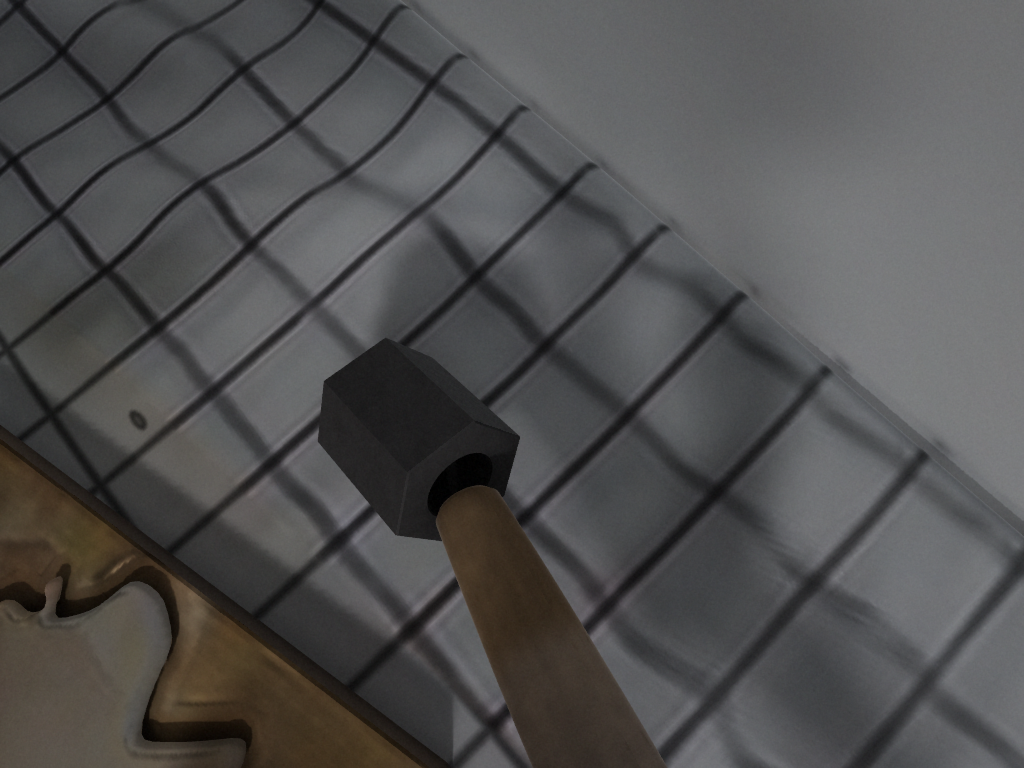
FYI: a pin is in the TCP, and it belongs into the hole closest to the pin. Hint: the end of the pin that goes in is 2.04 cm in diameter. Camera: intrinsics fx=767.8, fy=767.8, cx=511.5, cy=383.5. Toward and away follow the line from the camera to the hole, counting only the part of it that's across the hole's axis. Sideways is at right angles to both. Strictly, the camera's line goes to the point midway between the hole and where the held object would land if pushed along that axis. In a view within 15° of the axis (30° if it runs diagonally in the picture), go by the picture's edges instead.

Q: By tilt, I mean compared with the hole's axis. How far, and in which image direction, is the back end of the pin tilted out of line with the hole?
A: 14.7° to the left

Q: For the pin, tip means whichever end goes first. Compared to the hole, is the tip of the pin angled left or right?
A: Right.

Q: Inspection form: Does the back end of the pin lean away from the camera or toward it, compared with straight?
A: The back end leans 2.3° away from the camera.

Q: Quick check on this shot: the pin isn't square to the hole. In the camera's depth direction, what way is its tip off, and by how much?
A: Toward the camera, 2.3°

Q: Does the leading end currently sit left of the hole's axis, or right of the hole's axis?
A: left

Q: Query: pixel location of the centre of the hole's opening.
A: (460, 485)

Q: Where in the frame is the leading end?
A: (463, 500)

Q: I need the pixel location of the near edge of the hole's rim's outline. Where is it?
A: (445, 468)

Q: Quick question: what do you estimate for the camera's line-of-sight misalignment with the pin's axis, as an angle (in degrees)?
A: 61.0

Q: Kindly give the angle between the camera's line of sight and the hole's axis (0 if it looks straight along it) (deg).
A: 56.6

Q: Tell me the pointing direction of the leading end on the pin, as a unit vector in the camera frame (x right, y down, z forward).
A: [-0.43, -0.70, 0.57]

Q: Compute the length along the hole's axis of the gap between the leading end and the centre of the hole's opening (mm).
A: 4.0

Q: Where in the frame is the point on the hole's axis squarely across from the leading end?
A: (469, 494)

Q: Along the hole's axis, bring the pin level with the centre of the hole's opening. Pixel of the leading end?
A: (455, 491)
